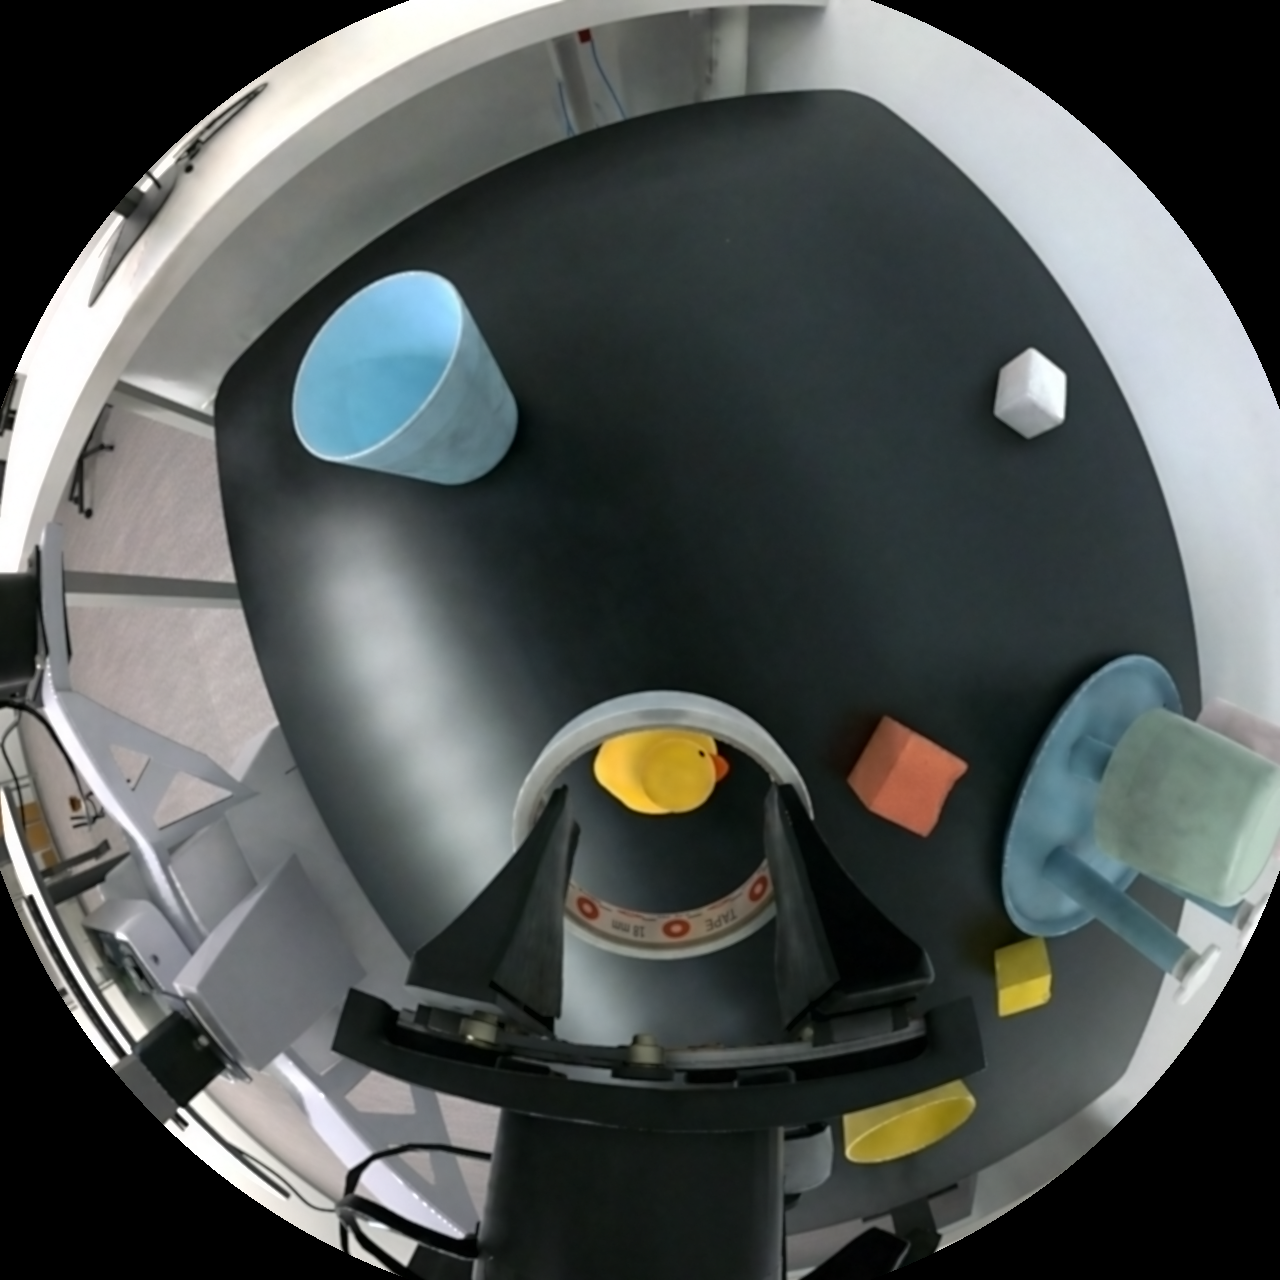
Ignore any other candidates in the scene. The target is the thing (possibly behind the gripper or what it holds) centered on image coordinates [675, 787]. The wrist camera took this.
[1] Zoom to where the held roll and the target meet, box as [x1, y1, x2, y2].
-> [450, 630, 900, 1080]
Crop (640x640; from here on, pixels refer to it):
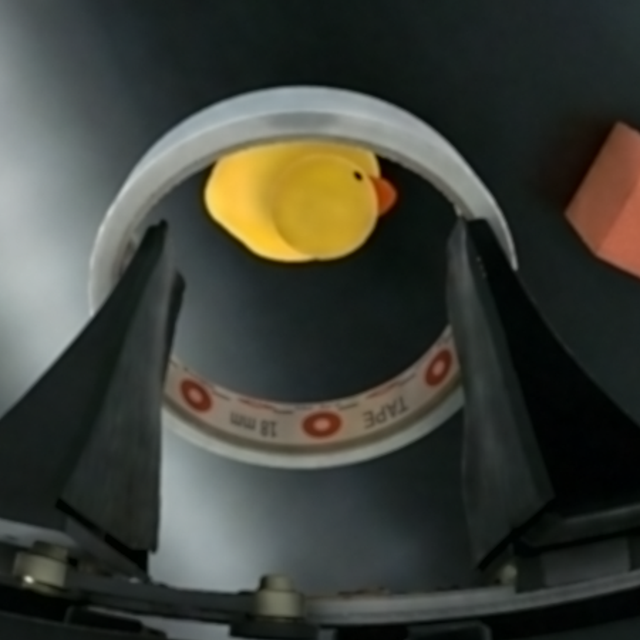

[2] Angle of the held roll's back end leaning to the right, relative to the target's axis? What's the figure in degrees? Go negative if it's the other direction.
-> 5

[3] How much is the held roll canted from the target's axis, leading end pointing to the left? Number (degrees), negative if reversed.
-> 5

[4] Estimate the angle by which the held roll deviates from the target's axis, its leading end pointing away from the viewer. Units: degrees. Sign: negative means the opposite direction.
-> -3

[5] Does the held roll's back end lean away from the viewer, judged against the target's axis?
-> Yes

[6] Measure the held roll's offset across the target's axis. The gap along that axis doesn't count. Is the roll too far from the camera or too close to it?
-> Too far from the camera, by 6.5 mm.

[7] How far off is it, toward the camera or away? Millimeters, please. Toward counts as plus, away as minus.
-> -6.5 mm

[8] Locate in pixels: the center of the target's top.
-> (321, 224)

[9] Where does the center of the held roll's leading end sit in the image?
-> (302, 276)

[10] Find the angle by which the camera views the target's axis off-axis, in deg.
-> 22 degrees

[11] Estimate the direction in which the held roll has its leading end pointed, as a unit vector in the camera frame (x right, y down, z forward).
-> [0.02, -0.12, 0.99]

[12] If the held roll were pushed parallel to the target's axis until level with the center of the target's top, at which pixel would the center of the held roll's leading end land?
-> (306, 246)

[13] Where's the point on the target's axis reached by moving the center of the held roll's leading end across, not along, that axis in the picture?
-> (318, 252)

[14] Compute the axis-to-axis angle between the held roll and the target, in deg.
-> 6 degrees
